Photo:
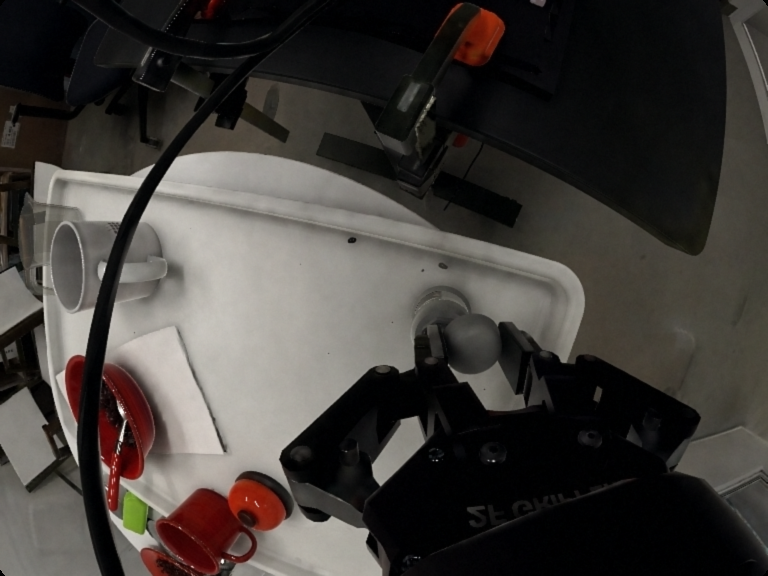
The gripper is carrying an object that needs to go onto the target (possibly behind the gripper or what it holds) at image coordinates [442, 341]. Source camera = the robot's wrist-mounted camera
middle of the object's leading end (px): (470, 340)
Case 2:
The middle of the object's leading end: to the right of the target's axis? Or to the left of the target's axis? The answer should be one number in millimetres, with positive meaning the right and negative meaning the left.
14.7
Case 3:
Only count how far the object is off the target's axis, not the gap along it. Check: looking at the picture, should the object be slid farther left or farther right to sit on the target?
Farther left
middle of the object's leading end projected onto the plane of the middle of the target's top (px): (469, 336)
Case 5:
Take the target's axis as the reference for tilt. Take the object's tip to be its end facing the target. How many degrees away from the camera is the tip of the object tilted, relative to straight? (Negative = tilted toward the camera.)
-15.5°
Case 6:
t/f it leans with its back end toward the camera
false
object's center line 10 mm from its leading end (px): (474, 351)
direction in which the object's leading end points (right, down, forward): [0.05, -0.38, 0.92]
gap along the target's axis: 8.7 mm
